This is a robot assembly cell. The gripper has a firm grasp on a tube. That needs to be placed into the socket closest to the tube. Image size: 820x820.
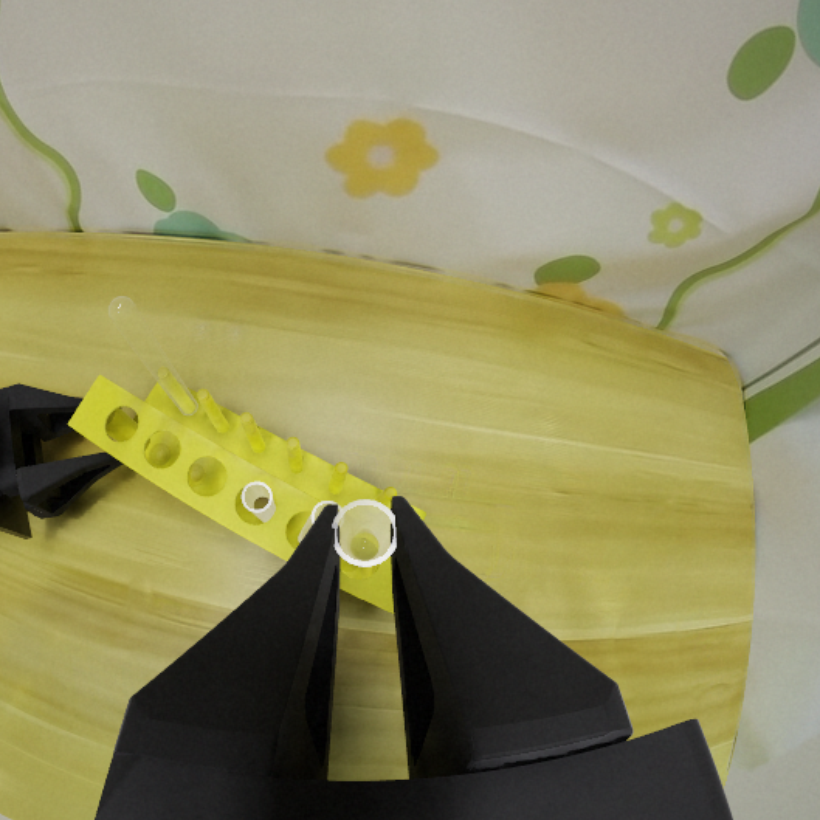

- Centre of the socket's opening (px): [359, 558]
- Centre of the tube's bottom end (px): [364, 546]
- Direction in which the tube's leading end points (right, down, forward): [0.03, 0.31, 0.95]

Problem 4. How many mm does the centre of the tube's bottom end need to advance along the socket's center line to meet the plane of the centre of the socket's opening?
Unclear when looking along the axis: about 5 to 31 mm. A side view would help.
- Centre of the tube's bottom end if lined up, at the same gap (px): [362, 558]
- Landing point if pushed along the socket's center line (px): [361, 547]

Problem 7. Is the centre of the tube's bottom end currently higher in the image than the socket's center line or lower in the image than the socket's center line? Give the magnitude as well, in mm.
Higher, 6.2 mm

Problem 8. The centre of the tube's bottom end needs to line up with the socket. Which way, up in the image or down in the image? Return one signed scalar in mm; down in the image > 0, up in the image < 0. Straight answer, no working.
+6.2

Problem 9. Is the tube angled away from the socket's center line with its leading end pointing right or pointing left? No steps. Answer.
Right
